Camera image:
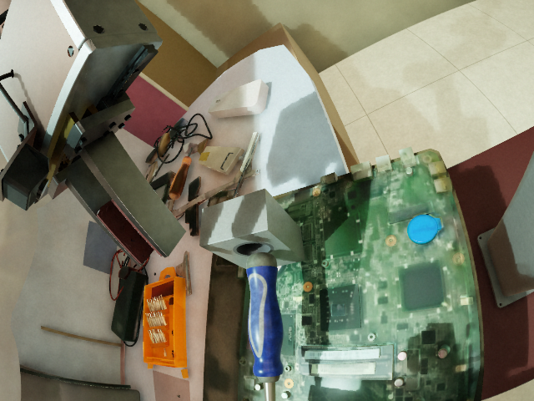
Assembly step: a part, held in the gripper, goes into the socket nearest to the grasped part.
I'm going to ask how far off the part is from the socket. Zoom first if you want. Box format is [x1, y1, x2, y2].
[180, 230, 340, 390]
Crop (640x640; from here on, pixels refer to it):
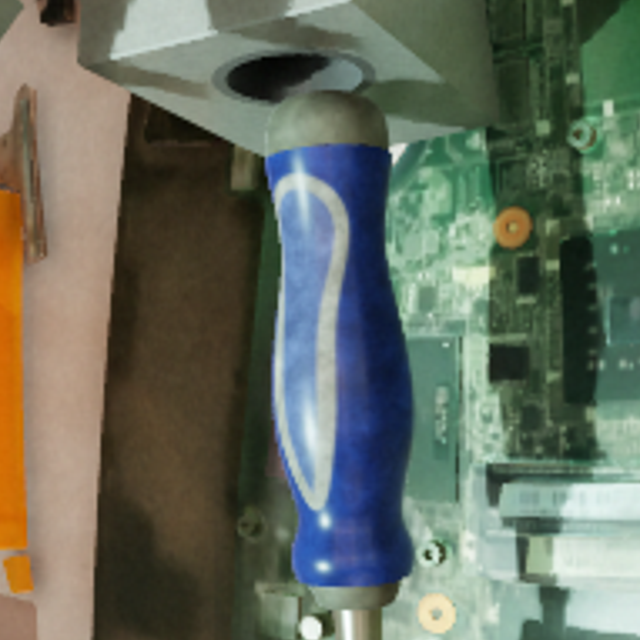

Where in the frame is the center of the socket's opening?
[294, 79]

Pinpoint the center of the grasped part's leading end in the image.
[325, 95]

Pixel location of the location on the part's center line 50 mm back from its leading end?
[341, 364]

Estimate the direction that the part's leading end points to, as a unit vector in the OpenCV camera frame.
[-0.06, -0.88, 0.47]

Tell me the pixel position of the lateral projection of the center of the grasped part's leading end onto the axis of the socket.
[294, 92]

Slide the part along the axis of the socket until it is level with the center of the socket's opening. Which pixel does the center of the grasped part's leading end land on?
[324, 82]

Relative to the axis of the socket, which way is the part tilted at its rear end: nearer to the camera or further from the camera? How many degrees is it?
further, 4°

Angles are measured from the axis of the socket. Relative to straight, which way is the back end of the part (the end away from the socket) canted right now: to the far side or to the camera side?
Far side

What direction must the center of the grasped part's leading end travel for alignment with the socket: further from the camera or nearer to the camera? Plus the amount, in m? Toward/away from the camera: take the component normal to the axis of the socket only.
nearer, 0.0021 m
